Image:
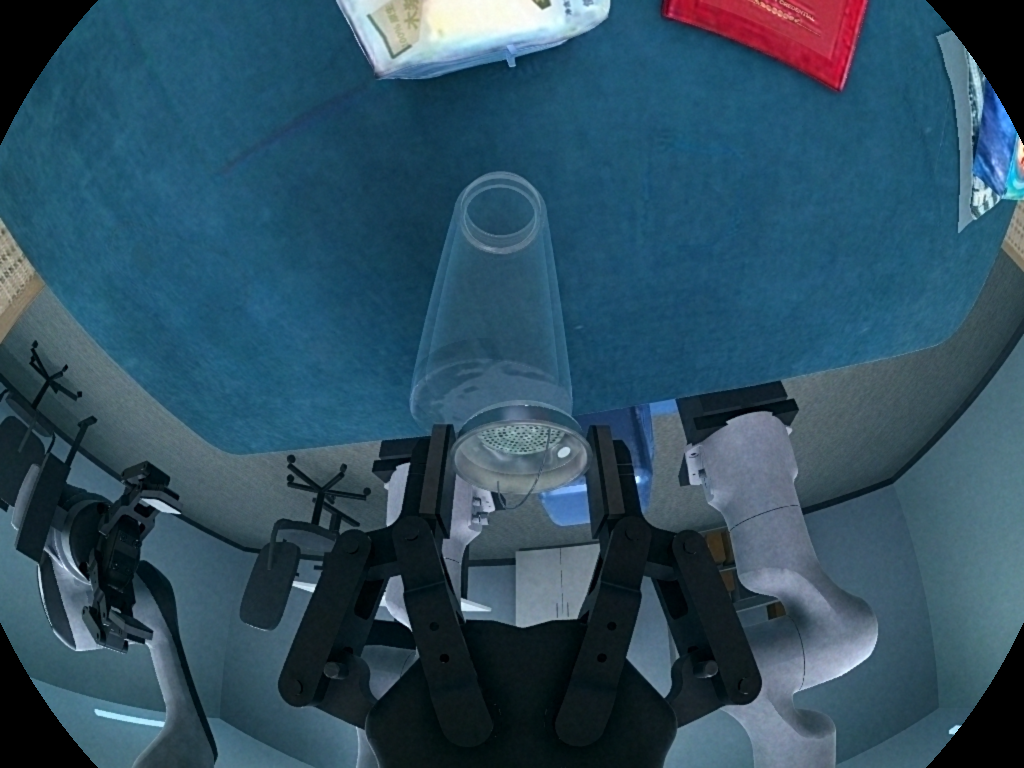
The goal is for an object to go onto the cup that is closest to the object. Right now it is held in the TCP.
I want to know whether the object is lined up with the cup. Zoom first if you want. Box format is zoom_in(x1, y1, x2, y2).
zoom_in(360, 230, 710, 580)
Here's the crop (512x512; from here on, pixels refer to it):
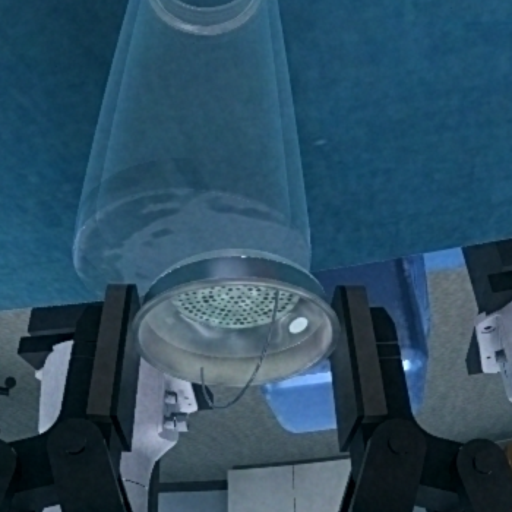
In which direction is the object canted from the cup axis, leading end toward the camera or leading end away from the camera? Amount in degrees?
away, 3°
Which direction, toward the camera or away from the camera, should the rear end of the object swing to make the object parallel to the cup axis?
away
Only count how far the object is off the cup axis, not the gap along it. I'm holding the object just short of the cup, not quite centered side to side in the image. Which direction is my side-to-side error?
Rightward.
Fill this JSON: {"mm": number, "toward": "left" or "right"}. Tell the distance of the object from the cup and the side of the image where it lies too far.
{"mm": 11.9, "toward": "right"}
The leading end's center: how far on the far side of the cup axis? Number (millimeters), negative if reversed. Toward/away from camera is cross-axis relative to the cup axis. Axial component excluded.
-3.9
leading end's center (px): [235, 292]
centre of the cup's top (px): [190, 269]
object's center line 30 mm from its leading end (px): [236, 397]
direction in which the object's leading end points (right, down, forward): [0.00, -0.75, 0.67]
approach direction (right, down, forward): [0.00, -0.78, 0.63]
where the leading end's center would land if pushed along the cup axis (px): [234, 262]
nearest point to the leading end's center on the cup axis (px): [189, 299]
